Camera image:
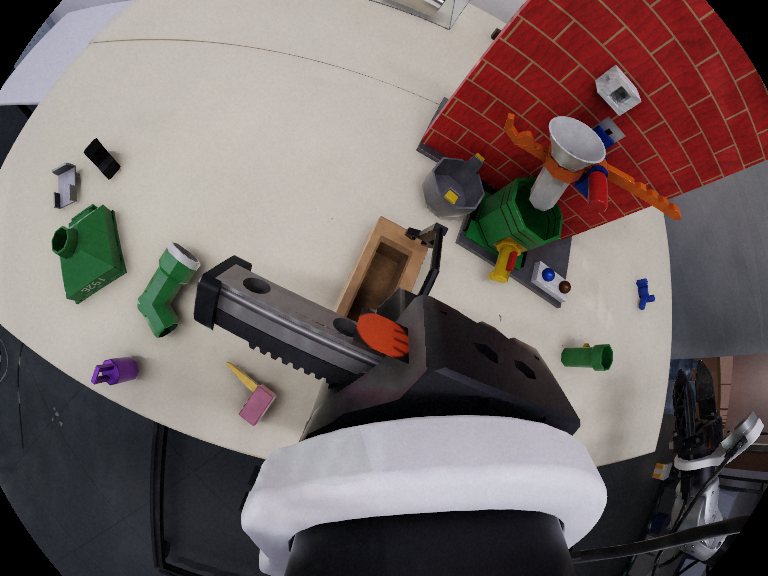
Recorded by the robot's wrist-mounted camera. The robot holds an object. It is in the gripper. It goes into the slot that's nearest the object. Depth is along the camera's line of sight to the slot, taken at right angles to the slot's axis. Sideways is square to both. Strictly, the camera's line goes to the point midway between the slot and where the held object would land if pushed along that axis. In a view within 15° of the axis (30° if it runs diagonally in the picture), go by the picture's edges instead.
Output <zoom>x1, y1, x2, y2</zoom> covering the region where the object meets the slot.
<zoom>320, 200, 520, 400</zoom>
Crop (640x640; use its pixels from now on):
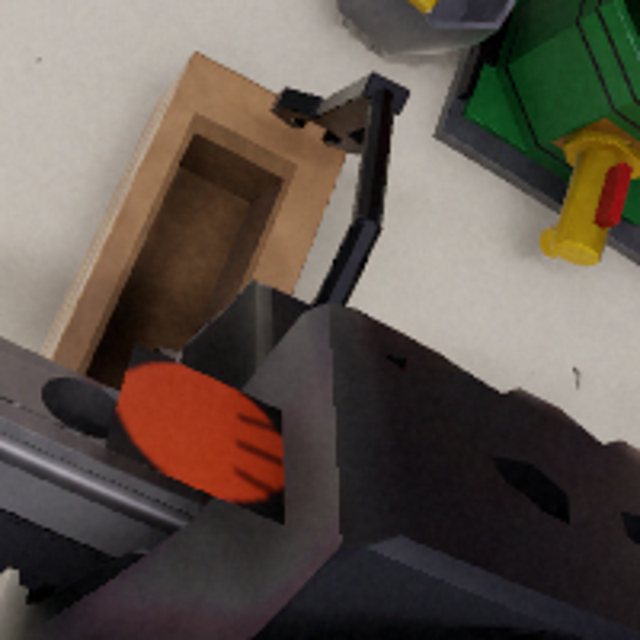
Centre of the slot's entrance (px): (185, 280)
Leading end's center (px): (254, 248)
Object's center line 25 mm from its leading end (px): (274, 252)
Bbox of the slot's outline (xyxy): [76, 131, 284, 438]
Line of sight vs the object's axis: 9°
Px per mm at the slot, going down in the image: 4.5
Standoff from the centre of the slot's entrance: 1.41 cm
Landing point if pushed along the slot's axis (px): (233, 260)

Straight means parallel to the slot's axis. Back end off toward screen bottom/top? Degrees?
Toward screen bottom, 5°

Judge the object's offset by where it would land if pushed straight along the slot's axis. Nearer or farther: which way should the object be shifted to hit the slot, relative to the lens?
Nearer

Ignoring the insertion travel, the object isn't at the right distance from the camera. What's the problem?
It's too far from the camera.

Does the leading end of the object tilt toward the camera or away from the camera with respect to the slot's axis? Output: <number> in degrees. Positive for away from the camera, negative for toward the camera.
16

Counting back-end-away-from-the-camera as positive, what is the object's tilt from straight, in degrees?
-16 degrees

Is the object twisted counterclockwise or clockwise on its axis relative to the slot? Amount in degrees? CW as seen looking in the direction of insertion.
0°
